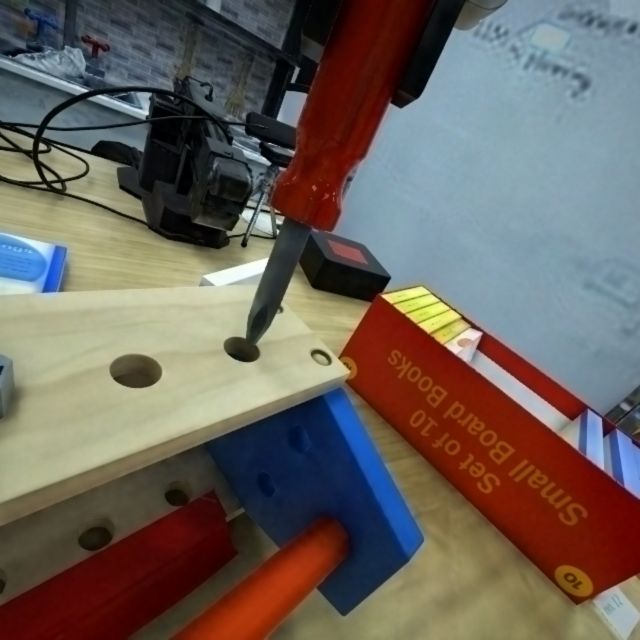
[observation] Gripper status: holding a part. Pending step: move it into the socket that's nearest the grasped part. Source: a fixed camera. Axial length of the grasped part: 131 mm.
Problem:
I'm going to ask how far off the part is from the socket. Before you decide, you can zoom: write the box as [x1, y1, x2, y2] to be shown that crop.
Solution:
[190, 260, 300, 370]
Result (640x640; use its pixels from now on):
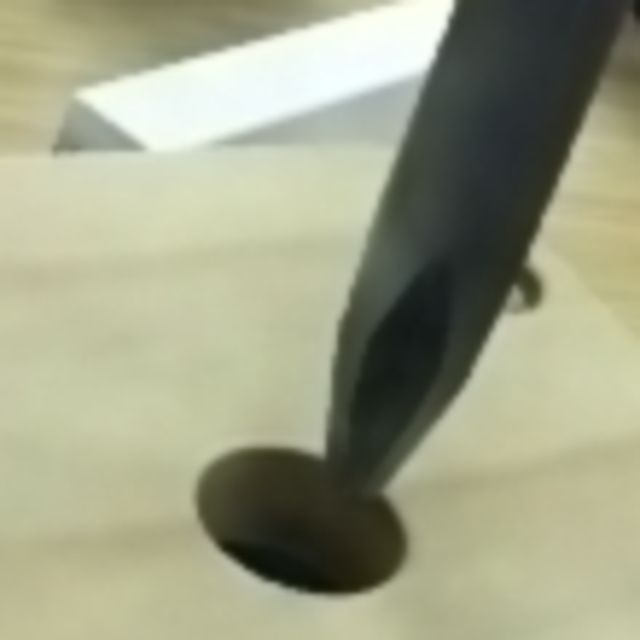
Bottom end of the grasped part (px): (351, 484)
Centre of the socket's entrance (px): (303, 517)
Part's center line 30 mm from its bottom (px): (507, 92)
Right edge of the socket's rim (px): (403, 558)
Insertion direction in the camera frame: [-0.42, 0.77, 0.47]
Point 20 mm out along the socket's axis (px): (403, 287)
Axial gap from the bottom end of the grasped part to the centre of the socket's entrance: 3.0 mm
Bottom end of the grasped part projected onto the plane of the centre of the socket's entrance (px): (336, 517)

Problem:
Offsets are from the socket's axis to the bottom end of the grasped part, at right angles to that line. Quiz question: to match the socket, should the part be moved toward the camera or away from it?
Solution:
Toward it

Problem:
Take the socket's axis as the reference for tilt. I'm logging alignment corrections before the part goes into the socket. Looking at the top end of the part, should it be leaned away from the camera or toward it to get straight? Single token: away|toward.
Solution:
toward

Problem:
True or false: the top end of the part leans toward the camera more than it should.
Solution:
False
